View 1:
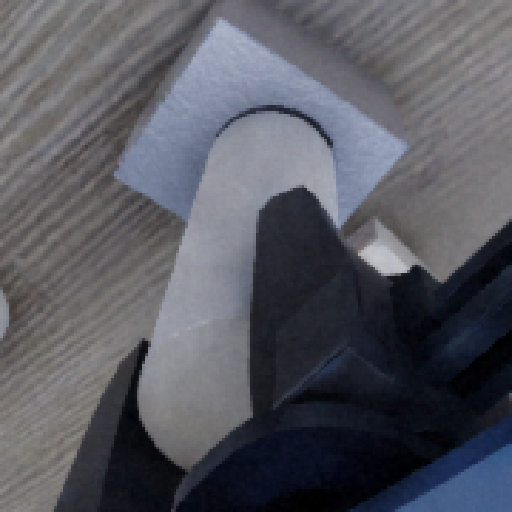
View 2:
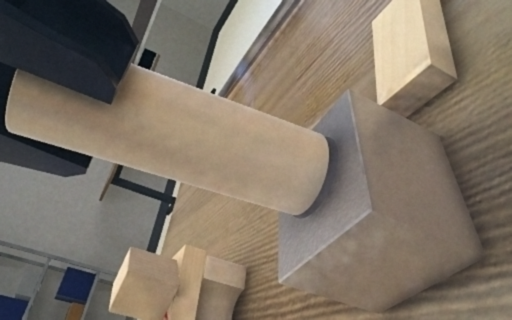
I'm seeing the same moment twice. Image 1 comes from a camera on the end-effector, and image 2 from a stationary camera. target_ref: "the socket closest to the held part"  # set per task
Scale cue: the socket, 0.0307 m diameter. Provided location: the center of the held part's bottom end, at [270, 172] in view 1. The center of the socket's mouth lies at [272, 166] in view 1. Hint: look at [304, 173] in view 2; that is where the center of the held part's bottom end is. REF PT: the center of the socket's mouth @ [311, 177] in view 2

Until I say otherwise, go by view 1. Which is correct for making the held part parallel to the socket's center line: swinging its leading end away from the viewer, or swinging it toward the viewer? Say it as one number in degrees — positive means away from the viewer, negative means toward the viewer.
-3

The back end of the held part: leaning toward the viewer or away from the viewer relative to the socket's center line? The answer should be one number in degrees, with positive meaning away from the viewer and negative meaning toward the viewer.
-3

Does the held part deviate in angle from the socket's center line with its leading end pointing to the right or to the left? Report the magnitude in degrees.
1° right

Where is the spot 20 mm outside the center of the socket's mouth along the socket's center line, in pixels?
[269, 204]

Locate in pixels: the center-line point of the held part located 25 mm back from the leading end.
[265, 216]

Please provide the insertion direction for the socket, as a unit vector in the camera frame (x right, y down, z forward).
[0.07, -0.54, 0.84]

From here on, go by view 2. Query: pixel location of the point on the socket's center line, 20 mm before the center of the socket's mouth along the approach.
[262, 156]

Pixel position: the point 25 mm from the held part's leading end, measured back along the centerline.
[239, 151]

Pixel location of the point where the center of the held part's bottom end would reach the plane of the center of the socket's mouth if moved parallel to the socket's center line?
[312, 176]

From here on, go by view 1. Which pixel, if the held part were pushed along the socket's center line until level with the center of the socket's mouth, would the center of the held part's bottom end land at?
[270, 167]
